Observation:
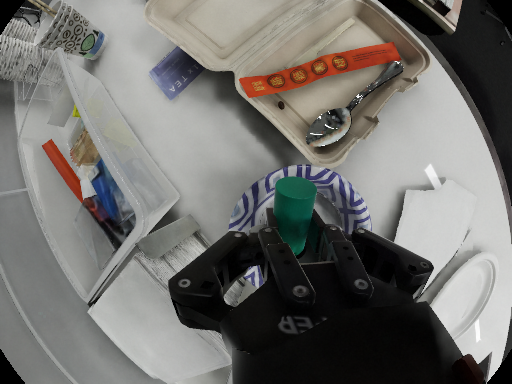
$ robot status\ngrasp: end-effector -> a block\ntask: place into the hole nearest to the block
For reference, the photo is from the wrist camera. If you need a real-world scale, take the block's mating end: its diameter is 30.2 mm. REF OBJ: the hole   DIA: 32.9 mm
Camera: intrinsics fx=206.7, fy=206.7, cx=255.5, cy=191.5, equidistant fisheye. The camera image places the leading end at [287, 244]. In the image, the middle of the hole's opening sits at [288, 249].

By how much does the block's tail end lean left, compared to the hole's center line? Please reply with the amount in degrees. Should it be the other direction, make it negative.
-15
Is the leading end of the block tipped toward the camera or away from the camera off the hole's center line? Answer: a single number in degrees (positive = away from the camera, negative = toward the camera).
+10
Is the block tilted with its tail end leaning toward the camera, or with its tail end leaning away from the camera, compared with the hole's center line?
Toward
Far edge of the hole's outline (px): [286, 239]
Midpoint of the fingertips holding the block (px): [289, 218]
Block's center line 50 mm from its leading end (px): [295, 196]
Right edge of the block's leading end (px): [303, 243]
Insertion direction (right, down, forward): [0.23, 0.90, 0.38]
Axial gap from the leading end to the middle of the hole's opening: 7.2 mm
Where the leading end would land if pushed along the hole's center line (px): [288, 250]
